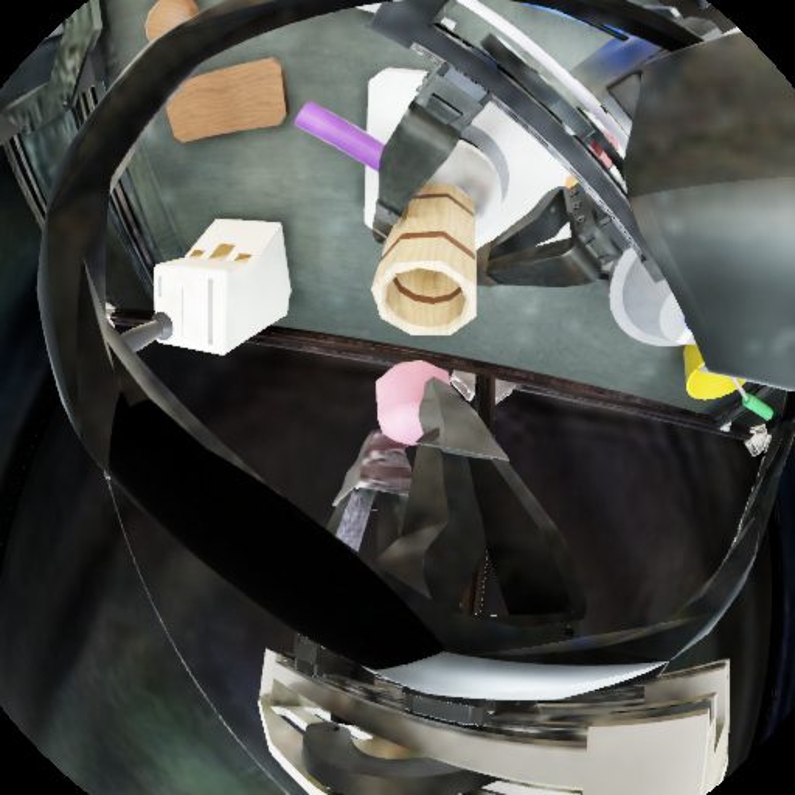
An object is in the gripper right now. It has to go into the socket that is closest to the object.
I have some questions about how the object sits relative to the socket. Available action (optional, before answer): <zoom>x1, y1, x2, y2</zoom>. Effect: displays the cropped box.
<zoom>320, 220, 550, 450</zoom>
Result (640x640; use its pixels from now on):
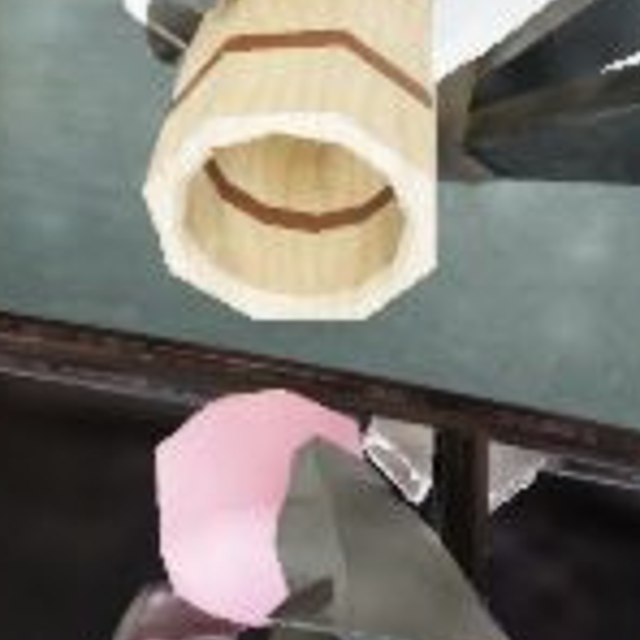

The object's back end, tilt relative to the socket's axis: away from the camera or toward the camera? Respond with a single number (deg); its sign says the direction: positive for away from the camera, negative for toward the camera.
-3

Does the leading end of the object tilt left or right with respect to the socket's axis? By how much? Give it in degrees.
13 degrees left

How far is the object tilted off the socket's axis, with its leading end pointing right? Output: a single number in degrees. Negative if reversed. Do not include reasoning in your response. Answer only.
-13

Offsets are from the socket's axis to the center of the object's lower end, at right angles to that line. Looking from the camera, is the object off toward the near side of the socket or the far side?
Far side

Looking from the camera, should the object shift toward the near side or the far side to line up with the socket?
Near side
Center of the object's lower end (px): (256, 433)
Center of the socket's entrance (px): (293, 228)
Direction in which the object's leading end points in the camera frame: [-0.07, -0.83, 0.55]
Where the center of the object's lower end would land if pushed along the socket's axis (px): (281, 282)
